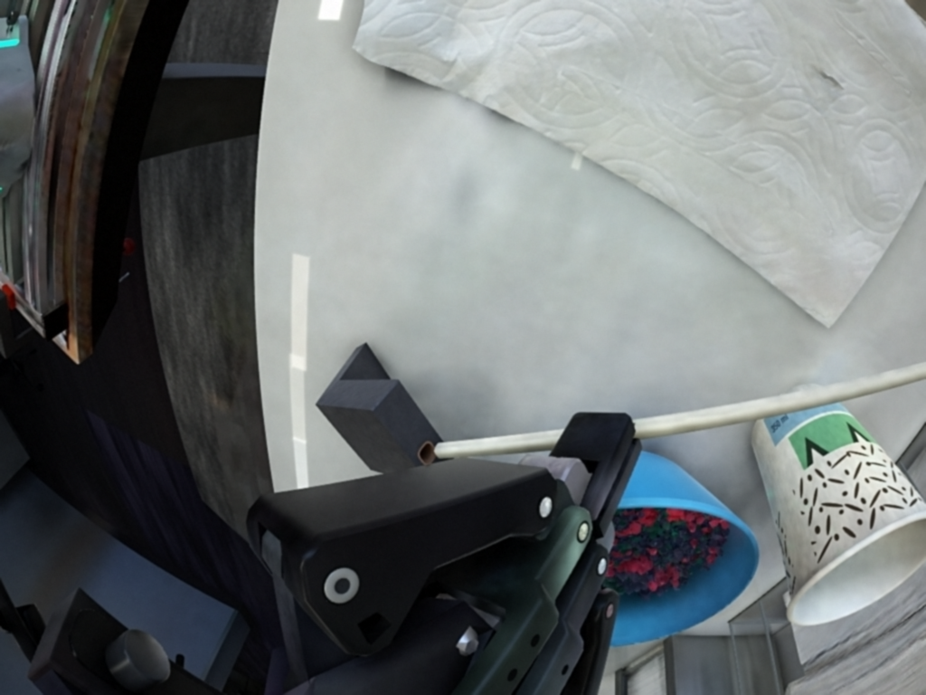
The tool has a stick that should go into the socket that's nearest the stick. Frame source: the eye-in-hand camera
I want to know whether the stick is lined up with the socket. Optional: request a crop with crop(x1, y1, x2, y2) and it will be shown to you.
crop(390, 390, 490, 490)
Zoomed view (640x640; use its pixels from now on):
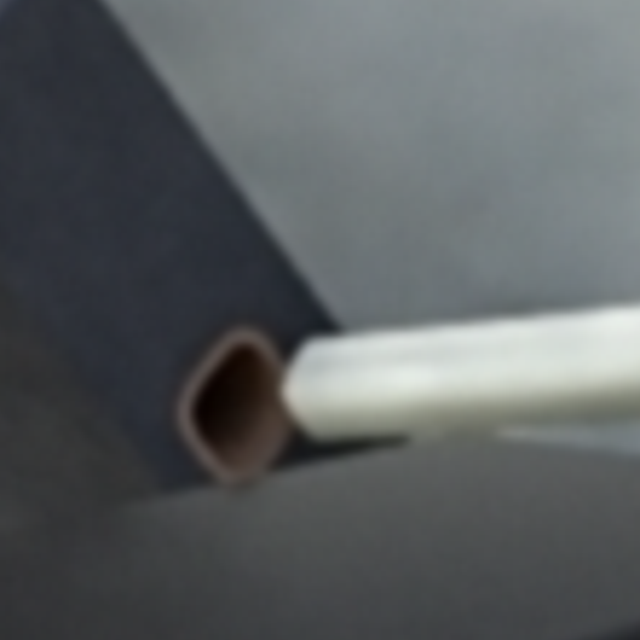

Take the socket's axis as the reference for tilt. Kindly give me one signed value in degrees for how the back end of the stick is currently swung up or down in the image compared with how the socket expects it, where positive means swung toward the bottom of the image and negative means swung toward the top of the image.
-10°

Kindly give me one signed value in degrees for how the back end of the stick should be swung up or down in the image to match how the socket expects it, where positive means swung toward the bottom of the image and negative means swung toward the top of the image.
+10°

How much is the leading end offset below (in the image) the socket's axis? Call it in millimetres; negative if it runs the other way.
-2

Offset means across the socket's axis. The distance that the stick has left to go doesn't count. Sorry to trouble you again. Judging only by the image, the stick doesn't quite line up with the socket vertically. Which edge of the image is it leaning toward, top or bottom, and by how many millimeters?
Top, 2 mm

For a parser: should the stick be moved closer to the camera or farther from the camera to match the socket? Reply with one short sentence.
It should be moved closer to the camera.

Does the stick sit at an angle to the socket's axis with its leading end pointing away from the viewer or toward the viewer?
Toward

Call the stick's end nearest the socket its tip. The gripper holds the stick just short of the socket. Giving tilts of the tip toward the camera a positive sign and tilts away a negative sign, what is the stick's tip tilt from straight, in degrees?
+6°

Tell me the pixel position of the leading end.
[309, 390]

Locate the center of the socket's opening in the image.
[241, 408]

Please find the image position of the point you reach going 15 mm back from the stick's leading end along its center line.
[495, 376]

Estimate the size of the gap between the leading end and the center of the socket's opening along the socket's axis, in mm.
3 mm

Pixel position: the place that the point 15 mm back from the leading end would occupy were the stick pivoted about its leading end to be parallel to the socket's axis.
[474, 417]

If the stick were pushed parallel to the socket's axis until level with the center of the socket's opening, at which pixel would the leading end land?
[277, 385]
